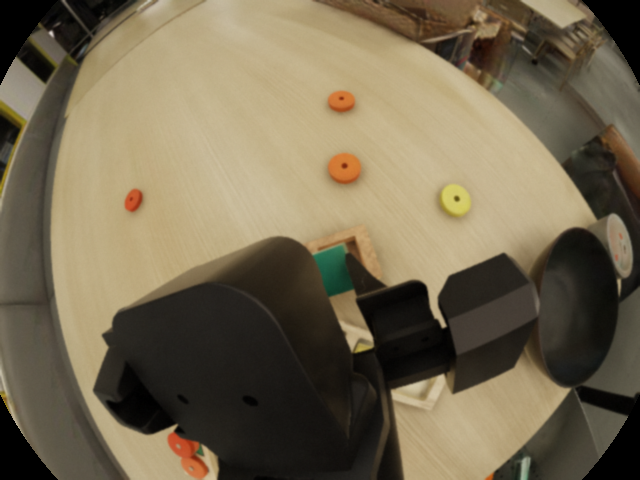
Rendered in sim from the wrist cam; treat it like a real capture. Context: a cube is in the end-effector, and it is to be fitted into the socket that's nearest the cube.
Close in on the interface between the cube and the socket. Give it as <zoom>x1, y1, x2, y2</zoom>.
<zoom>270, 210, 380, 320</zoom>
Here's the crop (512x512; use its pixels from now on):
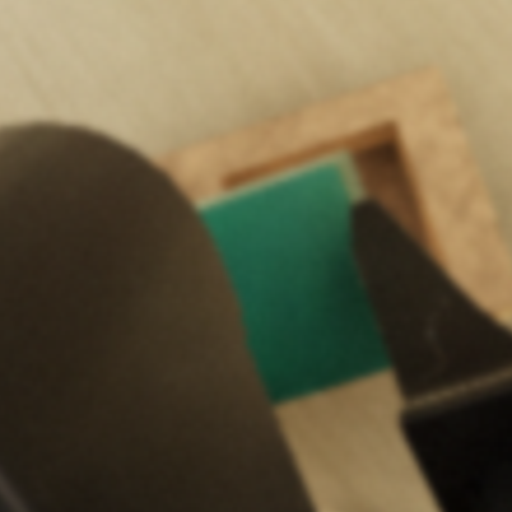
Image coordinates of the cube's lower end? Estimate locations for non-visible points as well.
(287,269)
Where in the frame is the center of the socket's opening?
(334,232)
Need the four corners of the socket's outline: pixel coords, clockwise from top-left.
(217,178), (395,119), (455,287), (270,349)
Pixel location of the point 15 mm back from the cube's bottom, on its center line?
(274,287)
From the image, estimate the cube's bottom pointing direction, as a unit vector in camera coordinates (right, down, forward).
[0.18, -0.08, 0.98]
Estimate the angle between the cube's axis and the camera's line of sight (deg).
13.5°
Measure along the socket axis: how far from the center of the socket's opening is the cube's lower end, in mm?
Unclear from nearly end-on: about 1 to 23 mm. A look from the side would settle it.
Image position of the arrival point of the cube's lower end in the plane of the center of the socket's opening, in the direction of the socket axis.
(295,284)
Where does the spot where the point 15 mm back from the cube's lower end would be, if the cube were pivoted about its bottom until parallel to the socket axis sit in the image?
(280,255)
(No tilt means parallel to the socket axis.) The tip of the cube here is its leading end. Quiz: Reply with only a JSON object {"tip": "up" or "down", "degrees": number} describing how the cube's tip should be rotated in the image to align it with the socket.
{"tip": "down", "degrees": 19.3}
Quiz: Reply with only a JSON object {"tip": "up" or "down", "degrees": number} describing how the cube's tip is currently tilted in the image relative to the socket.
{"tip": "up", "degrees": 19.3}
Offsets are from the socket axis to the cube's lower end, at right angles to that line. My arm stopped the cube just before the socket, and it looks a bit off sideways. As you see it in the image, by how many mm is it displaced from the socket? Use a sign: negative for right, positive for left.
+8 mm
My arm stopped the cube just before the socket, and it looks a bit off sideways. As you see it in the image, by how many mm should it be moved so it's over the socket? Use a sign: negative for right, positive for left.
-8 mm
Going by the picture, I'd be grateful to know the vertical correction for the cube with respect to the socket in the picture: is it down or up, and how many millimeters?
Up, 10 mm
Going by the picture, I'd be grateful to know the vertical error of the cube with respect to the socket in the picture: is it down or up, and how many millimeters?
Down, 10 mm
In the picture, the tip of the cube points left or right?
right
